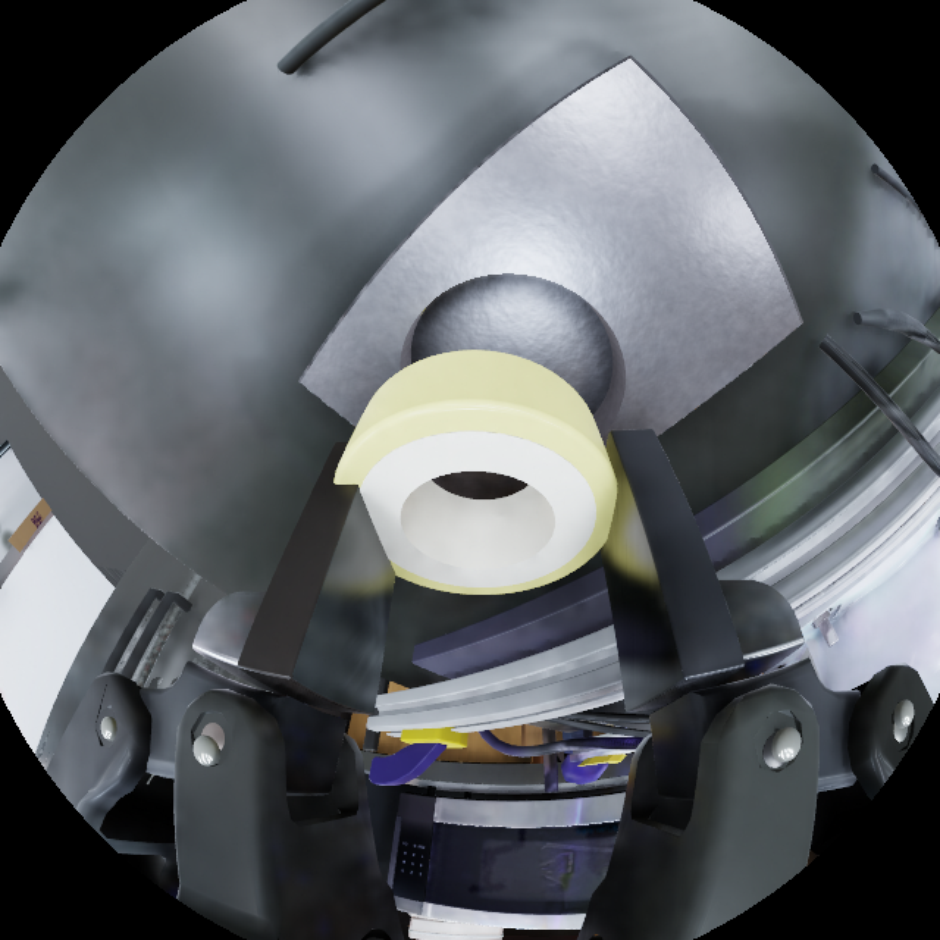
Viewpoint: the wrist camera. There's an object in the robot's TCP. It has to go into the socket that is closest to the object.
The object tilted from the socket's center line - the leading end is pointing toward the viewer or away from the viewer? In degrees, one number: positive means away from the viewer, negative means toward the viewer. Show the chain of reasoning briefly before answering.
If it were straight, the object would be seen about 35° from end-on
It's seen about 37° from end-on
Its rear end leans 37 - 35 = 2° away from the viewer, so its leading end points toward the viewer
Answer: -2
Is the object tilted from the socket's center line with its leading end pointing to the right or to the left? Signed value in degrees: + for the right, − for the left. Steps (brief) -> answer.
Leading end at [481, 456]
10 mm back along its center line: [482, 495]
If it were straight, that would be at [477, 493]
The difference has a component of 4.5 px to the right
At about 6.46 px/mm, that's 4.5 / 6.46 = 0.7 mm
Its rear end leans asin(0.7 / 10) = 4° that way, so its leading end points to the left
Answer: -4
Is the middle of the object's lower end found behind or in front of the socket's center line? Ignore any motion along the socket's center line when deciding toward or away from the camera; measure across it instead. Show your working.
Leading end at [481, 456], socket at [514, 383]
Gap along the axis ≈ 12.8 mm
Pushed straight in, it lands at [484, 421]
Its miss has a component of 38.6 px away from the viewer
Scale that way ≈ 4.47 px/mm
Offset = 38.6 / 4.47 = 8.6 mm
Answer: Behind
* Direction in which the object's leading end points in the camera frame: [0.01, -0.63, 0.77]
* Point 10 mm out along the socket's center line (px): [516, 406]
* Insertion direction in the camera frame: [0.08, -0.60, 0.79]
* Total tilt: 5°
